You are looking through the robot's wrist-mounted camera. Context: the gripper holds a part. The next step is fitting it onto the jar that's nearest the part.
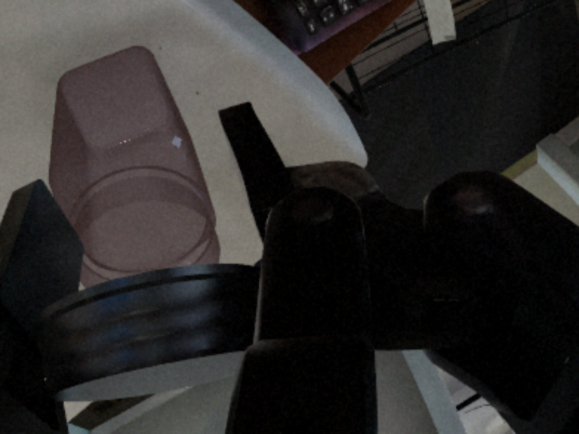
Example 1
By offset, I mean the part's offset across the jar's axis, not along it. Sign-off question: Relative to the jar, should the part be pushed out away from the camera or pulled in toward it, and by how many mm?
Out away from the camera, 18.7 mm
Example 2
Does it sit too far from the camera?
No.
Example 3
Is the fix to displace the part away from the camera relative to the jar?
Yes
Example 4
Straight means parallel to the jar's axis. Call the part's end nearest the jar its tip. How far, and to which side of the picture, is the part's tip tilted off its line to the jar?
2.9° to the left
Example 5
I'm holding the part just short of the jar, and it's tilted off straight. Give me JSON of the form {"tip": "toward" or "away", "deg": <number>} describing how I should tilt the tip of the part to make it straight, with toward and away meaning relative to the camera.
{"tip": "away", "deg": 25.7}
